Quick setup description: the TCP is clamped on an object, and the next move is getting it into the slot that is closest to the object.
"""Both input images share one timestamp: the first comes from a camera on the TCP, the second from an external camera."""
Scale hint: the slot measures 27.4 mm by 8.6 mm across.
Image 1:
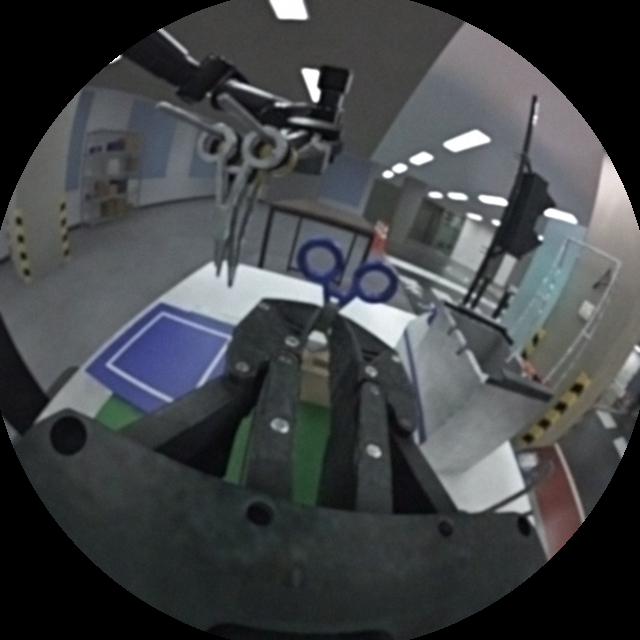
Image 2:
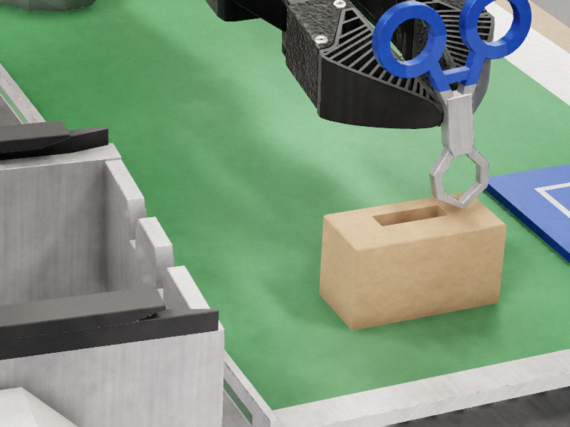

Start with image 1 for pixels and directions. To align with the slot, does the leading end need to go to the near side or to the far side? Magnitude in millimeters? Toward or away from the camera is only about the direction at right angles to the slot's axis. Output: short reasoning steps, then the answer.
Image 1: leading end at (310, 350), slot at (330, 366)
Image 2: leading end at (460, 207), slot at (410, 215)
Let g be the gap along the axis, d the offset away from image 1's camera, and s the offset to the right in image 1
s ≈ -18.0 mm
In image 1 it looks 4.9 mm out along the axis: 0.75 g + 0.66 d + 0.05 s = 4.9
In image 2 it looks 4.6 mm out along the axis: 0.89 g - 0.42 d - 0.17 s = 4.6
Solving: g = 3.8 mm, d = 4.4 mm
Answer: 4.4 mm to the near side
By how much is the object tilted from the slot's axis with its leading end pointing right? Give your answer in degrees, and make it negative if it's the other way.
-6
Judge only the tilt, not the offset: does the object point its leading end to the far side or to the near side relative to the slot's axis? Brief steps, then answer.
Leading end at (310, 350)
50 mm back along its center line: (335, 297)
If it were straight, that would be at (329, 291)
The difference has a component of 2.6 px to the near side
At about 0.68 px/mm, that's 2.6 / 0.68 = 3.8 mm
Its top leans asin(3.8 / 50) = 4° that way, so its leading end points to the far side
Answer: Far side
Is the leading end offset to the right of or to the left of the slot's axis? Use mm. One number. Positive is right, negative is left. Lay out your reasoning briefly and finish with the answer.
Leading end at (310, 350), slot at (330, 366)
Gap along the axis ≈ 3.7 mm
Pushed straight in, it lands at (309, 354)
Its miss has a component of 24.3 px left
Scale that way ≈ 1.35 px/mm
Offset = 24.3 / 1.35 = 18.0 mm
Answer: -18.0
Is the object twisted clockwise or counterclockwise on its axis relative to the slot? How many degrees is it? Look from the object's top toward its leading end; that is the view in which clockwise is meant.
1 degree clockwise
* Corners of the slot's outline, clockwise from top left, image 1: (313, 357), (348, 367), (348, 375), (312, 365)
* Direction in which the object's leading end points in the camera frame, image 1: [-0.34, 0.73, 0.59]
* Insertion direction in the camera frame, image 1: [-0.26, 0.81, 0.52]
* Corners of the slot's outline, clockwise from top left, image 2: (371, 216), (437, 205), (448, 215), (381, 226)
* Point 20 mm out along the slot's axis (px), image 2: (413, 166)
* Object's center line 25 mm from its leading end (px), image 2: (458, 144)
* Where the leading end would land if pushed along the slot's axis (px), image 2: (460, 216)
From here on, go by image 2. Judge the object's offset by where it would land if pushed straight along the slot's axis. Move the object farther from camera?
No
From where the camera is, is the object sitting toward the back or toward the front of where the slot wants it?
back
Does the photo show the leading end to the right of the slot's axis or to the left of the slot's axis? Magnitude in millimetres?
18.3 mm right
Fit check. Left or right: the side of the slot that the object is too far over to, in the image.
Right
